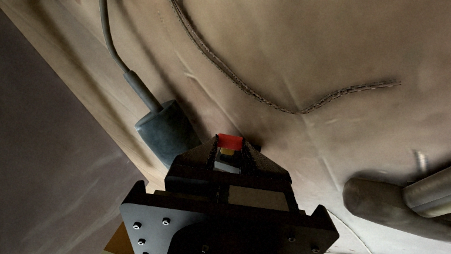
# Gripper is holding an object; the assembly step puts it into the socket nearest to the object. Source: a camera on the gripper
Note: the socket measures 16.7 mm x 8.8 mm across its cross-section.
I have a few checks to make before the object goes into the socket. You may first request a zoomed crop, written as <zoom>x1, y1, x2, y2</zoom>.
<zoom>180, 100, 280, 200</zoom>
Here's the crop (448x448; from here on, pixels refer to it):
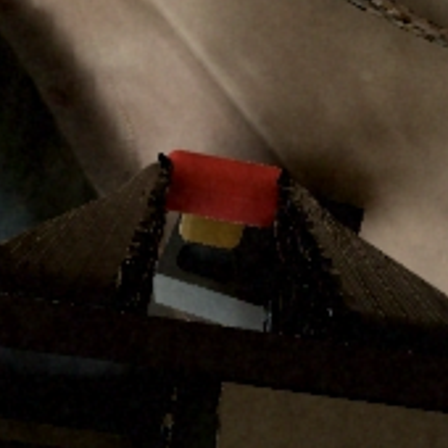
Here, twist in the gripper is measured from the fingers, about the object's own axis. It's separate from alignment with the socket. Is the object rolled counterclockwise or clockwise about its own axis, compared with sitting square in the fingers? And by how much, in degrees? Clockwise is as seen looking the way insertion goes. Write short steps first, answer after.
Across its leading end, its midline runs from (181, 230) to (237, 240)
Square in the fingers, that would run from (181, 231) to (237, 239)
So it's rolled about 2° clockwise
Answer: Clockwise, 2°
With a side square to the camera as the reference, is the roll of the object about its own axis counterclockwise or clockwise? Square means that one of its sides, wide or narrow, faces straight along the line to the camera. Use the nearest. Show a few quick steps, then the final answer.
Across its leading end, its midline runs from (181, 230) to (237, 240)
Square to the camera, that would run from (181, 228) to (237, 242)
So it's rolled about 5° counterclockwise
Answer: Counterclockwise
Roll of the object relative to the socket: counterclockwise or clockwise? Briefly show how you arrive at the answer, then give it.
Across its leading end, its midline runs from (181, 230) to (237, 240)
Matched to the socket, that would run from (182, 225) to (236, 245)
So it's rolled about 12° counterclockwise
Answer: Counterclockwise
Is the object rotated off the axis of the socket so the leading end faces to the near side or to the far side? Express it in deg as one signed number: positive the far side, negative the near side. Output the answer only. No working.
5
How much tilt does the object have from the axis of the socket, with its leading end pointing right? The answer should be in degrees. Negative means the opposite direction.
-6
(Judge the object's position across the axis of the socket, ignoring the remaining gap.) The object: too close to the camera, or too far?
Too far
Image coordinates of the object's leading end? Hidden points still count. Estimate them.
(209, 235)
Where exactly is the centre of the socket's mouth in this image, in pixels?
(207, 262)
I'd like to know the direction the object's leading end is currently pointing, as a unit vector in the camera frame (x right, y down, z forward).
[-0.11, 0.59, 0.80]
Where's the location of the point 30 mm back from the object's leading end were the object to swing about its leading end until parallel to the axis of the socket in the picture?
(211, 164)
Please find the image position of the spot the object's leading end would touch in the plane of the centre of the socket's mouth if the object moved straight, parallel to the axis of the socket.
(208, 256)
